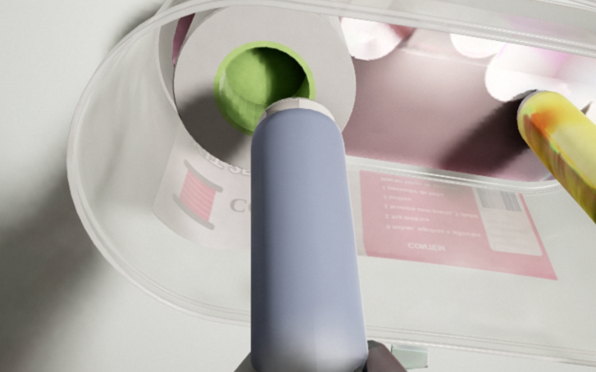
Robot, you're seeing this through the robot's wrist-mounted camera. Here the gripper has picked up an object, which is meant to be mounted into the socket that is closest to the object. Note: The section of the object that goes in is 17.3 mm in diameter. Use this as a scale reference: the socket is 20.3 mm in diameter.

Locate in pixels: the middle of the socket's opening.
(264, 91)
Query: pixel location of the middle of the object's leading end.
(296, 125)
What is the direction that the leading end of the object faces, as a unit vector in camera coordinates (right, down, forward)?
[-0.06, -0.76, 0.65]
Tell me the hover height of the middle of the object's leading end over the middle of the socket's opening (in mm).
25.4
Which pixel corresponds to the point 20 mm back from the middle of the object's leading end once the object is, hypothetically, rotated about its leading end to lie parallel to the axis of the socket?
(299, 175)
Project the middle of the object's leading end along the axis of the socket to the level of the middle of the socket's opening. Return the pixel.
(293, 78)
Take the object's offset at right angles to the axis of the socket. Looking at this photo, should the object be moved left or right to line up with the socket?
It should be moved left.
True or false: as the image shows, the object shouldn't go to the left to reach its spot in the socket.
False
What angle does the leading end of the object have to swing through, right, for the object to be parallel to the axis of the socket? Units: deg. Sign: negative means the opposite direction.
+2
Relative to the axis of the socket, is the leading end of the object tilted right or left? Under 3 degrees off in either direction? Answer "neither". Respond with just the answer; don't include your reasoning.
neither
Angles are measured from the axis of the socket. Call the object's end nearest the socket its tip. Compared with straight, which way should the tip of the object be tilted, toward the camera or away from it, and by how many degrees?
Away from the camera, 21°
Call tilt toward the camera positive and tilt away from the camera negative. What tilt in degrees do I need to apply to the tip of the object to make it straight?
-21°
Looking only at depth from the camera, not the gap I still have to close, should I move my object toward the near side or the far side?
Toward the far side.
